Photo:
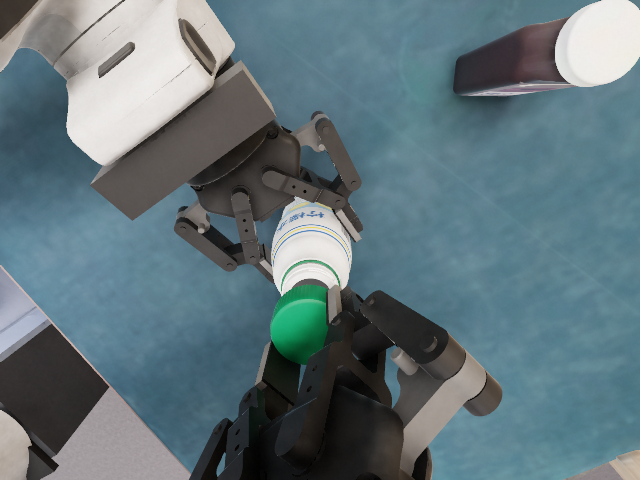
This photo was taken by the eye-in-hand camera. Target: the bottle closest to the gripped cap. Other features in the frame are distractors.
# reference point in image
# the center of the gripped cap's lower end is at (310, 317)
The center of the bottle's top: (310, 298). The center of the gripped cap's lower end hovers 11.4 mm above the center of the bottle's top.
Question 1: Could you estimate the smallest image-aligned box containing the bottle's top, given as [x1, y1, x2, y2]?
[281, 271, 339, 323]
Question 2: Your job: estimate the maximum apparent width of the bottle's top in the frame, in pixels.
57
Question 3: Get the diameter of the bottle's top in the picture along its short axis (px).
51
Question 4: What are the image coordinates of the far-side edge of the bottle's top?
(309, 324)
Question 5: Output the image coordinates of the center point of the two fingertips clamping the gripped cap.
(312, 330)
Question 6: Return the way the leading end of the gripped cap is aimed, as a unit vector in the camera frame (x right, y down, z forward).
[0.03, -0.30, 0.95]
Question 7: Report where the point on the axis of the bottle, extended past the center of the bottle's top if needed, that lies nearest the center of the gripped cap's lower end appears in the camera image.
(310, 307)
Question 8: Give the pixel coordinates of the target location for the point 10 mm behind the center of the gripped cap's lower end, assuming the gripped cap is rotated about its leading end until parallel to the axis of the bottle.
(309, 326)
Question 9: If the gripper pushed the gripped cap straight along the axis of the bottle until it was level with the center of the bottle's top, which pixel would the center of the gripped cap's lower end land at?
(310, 308)
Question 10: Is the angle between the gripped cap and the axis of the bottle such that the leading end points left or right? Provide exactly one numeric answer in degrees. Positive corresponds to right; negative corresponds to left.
+2.3
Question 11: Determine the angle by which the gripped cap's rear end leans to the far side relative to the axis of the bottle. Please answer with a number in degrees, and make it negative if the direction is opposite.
0.0
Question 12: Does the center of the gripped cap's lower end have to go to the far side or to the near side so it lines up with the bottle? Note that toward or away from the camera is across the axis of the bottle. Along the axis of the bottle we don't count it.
near side
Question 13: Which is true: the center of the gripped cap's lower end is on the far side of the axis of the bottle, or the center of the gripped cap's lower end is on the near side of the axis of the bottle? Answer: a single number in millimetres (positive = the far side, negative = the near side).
+6.5
